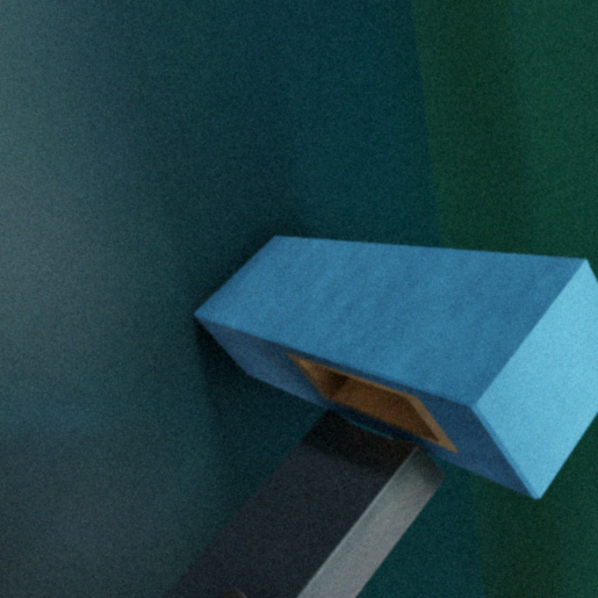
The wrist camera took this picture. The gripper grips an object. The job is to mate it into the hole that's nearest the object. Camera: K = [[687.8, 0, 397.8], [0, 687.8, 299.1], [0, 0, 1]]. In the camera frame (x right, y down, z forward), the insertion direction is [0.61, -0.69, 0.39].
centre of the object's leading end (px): (383, 439)
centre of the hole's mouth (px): (363, 397)
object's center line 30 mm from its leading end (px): (282, 562)
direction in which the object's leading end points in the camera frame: [0.62, -0.69, 0.37]
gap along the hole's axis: 1.1 mm
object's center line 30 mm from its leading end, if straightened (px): (282, 563)
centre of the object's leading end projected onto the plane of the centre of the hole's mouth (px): (386, 434)
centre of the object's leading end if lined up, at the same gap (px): (359, 401)

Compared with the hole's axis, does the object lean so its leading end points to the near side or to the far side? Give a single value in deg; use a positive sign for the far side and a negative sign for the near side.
-1

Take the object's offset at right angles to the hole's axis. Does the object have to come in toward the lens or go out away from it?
in

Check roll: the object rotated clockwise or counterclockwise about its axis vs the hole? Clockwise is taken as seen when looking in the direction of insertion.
counterclockwise
